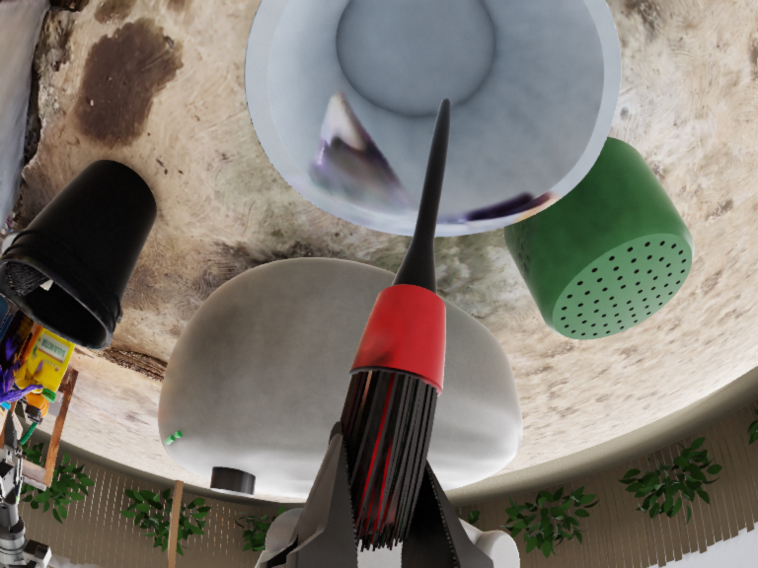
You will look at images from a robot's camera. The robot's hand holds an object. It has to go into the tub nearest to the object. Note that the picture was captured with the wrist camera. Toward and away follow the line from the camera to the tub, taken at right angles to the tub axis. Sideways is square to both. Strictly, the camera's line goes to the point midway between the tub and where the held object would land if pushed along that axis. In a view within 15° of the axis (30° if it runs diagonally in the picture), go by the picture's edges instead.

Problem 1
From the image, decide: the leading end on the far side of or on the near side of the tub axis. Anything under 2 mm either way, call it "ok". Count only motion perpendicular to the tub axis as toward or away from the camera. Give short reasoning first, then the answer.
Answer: Leading end at [446, 100], tub at [446, 95]
Gap along the axis ≈ 9.7 mm
Pushed straight in, it lands at [443, 94]
Its miss has a component of 1.8 px to the near side
Scale that way ≈ 1.59 px/mm
Offset = 1.8 / 1.59 = 1.1 mm
Answer: ok

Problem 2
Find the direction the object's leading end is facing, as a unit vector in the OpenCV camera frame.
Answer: [0.21, -0.81, 0.54]

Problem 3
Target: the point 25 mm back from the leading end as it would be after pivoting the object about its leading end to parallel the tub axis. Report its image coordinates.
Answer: [455, 117]

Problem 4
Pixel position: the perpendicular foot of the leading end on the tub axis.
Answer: [449, 101]
